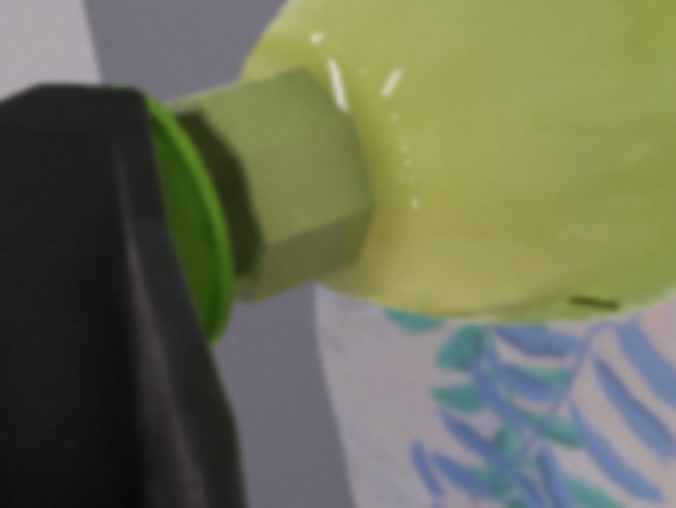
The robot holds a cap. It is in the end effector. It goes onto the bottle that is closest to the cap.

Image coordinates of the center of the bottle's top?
(204, 201)

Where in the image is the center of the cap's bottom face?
(149, 220)

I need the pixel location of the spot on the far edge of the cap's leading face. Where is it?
(92, 240)

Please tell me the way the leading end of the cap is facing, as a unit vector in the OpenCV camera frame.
[0.83, -0.26, 0.50]

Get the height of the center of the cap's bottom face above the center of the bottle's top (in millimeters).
7.6 mm

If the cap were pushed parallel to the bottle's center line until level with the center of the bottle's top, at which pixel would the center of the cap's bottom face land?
(204, 202)

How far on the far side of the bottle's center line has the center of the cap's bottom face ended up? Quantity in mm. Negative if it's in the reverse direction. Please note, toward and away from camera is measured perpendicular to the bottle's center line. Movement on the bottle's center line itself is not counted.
-0.1

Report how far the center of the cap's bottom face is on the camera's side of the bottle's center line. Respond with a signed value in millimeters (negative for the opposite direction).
0.1

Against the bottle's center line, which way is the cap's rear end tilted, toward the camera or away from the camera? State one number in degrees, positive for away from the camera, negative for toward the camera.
-5

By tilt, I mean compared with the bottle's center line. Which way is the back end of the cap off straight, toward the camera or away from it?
Toward the camera, by 5°.
